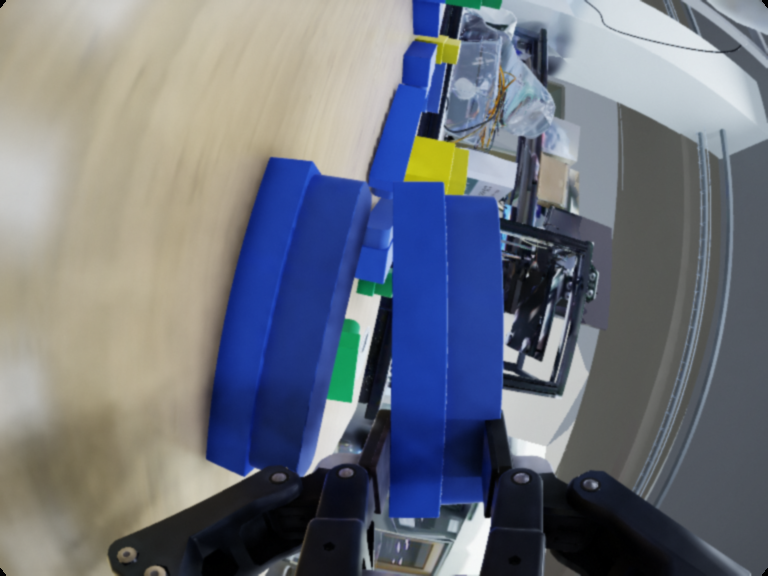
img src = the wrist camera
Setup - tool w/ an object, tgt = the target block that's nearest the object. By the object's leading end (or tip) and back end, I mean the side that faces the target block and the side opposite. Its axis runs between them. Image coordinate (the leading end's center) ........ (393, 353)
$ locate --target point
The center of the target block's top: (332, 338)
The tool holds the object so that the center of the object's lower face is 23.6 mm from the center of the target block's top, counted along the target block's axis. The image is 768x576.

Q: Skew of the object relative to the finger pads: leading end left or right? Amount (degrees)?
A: Left, 82.1°

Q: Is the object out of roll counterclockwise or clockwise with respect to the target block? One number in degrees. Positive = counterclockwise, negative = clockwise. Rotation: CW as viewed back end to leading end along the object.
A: -1.8

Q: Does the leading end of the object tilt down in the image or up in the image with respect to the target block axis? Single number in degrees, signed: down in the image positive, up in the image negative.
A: 12.6

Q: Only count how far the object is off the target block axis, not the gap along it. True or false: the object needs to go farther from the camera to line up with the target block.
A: False

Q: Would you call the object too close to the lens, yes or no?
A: No
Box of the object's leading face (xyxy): [388, 180, 395, 518]
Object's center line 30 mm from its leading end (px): (470, 353)
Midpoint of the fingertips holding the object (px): (438, 433)
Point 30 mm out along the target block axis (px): (409, 357)
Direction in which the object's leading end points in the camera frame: [-1.00, 0.00, 0.07]
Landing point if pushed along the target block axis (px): (334, 338)
